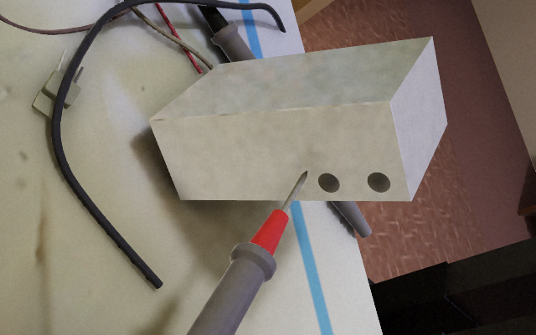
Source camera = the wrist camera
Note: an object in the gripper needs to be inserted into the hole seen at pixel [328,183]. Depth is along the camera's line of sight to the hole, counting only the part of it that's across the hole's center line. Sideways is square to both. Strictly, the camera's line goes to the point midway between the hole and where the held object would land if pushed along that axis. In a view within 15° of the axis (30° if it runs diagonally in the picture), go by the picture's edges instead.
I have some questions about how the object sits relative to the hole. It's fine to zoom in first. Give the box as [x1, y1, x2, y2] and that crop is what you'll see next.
[240, 110, 360, 230]
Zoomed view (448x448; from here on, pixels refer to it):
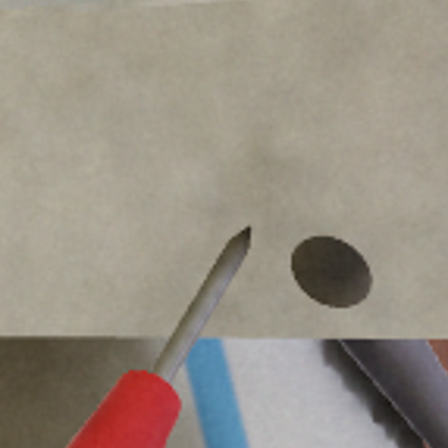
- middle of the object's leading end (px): [251, 224]
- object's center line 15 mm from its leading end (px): [184, 336]
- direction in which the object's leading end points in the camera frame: [0.42, -0.63, 0.66]
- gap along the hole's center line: 0 mm
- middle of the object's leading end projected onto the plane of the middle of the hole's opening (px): [252, 223]
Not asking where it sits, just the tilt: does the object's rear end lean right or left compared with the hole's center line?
right
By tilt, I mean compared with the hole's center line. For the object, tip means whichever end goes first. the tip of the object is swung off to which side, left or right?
left
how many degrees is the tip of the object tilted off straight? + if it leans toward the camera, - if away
+7°
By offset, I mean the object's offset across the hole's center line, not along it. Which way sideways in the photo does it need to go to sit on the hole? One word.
right
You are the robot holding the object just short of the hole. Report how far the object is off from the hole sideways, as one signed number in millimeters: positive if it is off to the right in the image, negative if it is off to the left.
-8 mm
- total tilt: 8 degrees
